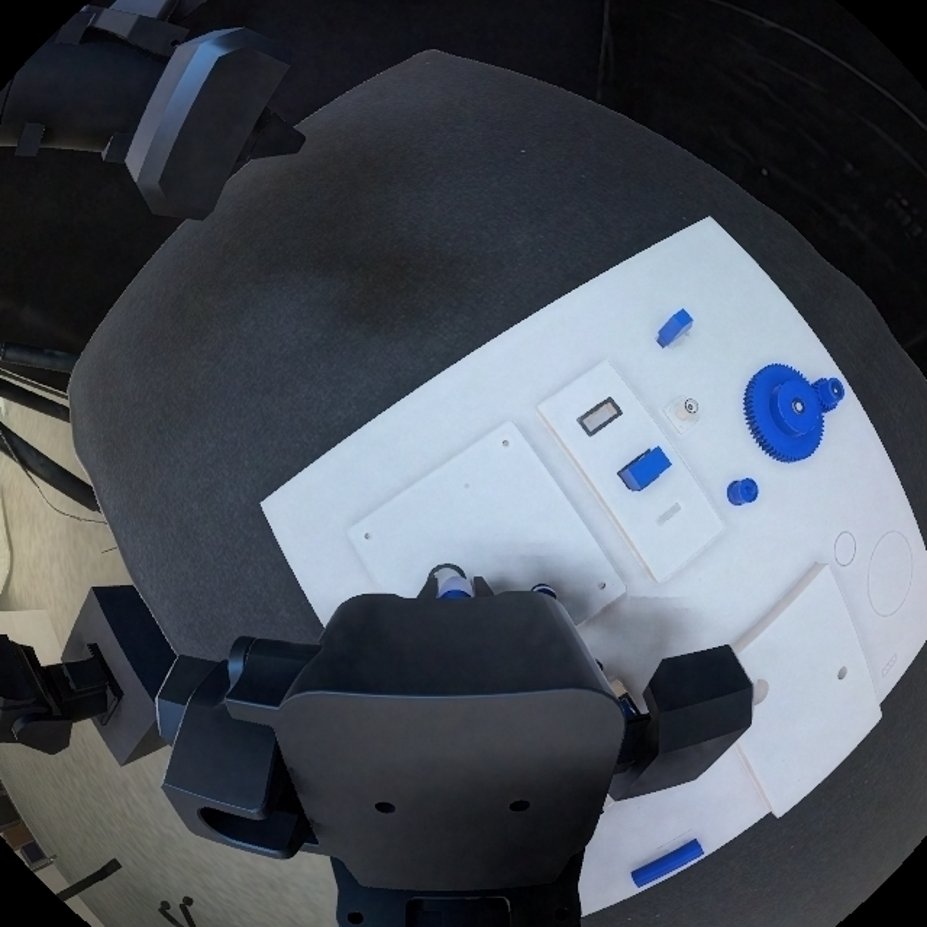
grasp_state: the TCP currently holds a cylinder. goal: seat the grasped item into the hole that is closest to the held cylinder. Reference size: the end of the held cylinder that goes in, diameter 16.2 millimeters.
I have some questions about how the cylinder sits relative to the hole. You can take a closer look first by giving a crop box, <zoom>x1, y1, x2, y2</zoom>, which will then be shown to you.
<zoom>390, 490, 540, 640</zoom>
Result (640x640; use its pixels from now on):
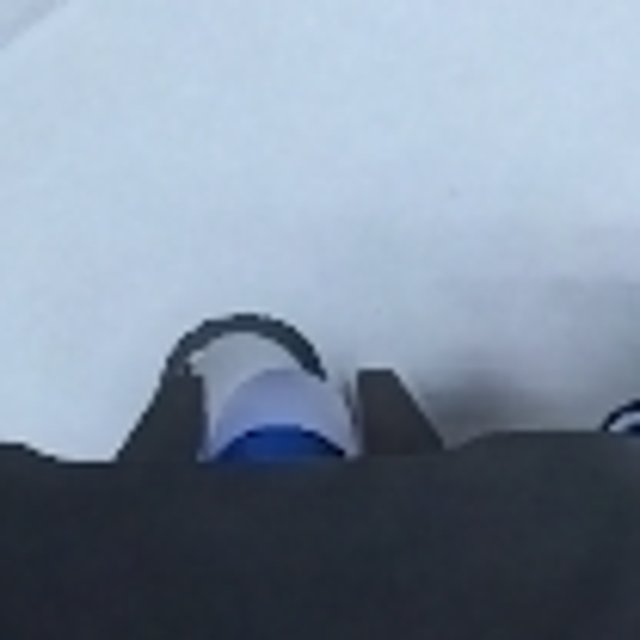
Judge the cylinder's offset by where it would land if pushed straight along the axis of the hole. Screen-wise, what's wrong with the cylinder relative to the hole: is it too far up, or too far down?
It's too far down on the screen.
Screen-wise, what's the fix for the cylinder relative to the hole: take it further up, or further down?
Take it further up on the screen.
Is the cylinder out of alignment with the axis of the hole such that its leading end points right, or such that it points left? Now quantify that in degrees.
8° left
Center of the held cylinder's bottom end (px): (284, 433)
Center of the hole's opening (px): (242, 402)
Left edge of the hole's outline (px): (174, 400)
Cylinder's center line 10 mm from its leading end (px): (283, 445)
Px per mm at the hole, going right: 8.0
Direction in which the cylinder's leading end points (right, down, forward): [-0.01, 0.17, 0.99]
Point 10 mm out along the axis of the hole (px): (227, 412)
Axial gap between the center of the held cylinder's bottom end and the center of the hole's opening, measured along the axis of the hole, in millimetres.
Unclear when looking along the axis: probably 1 to 24 mm. A side view would help.
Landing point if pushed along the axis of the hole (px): (290, 428)
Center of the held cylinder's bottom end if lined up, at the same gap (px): (236, 406)
